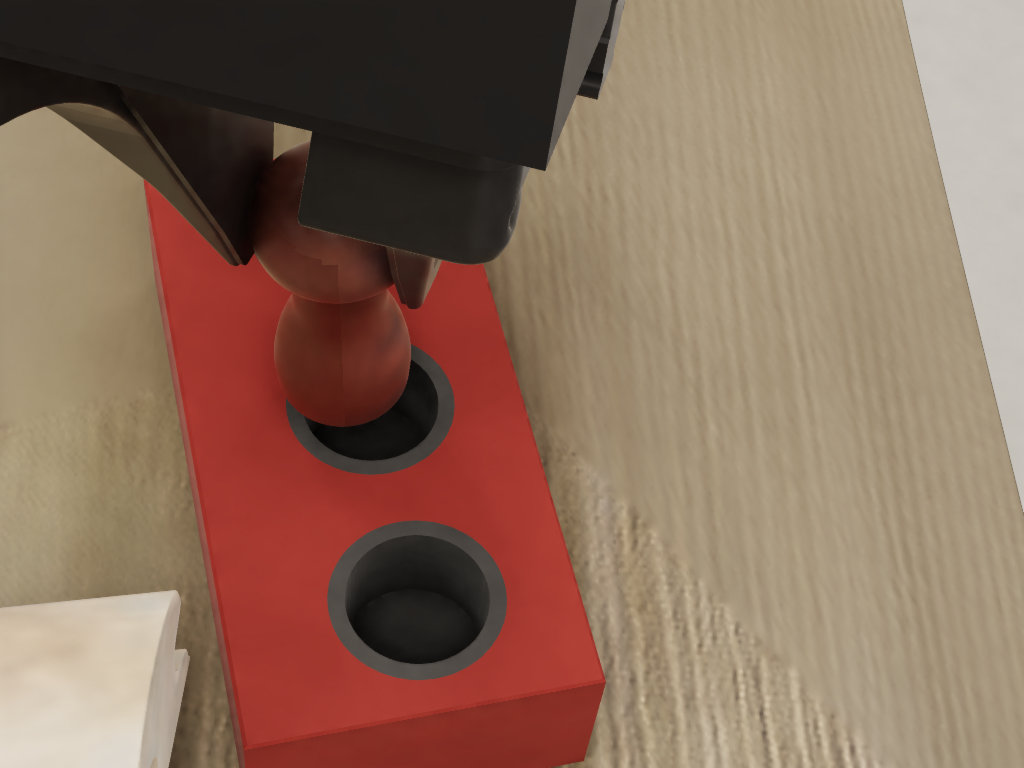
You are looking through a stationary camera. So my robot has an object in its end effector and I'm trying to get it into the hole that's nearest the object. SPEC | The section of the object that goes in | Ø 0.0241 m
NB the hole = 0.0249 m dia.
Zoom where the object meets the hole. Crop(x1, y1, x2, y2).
crop(100, 60, 590, 550)
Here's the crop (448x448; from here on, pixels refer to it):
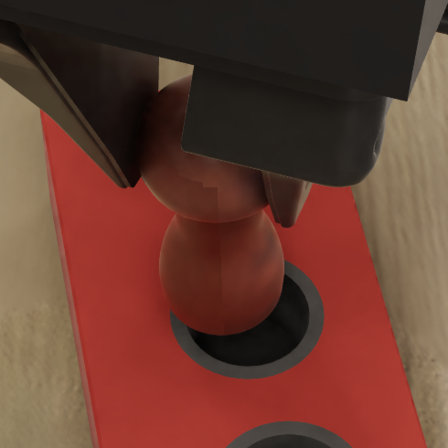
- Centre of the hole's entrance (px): [247, 313]
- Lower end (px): [222, 284]
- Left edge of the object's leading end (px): [162, 283]
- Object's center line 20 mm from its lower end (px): [219, 231]
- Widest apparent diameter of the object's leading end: 120 px
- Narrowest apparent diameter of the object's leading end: 104 px
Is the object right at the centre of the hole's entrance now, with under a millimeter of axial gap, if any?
No
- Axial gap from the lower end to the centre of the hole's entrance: 8 mm
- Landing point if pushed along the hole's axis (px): [222, 307]
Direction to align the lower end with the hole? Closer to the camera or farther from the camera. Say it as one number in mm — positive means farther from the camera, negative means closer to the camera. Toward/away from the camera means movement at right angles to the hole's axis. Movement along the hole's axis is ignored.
-1
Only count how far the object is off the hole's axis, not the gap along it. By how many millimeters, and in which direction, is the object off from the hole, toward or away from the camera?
1 mm away from the camera
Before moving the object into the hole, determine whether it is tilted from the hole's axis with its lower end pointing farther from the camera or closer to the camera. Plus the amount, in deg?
5.6° farther
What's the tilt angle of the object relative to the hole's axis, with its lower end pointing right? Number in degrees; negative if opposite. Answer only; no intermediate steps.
1.9
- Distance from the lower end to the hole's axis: 5 mm
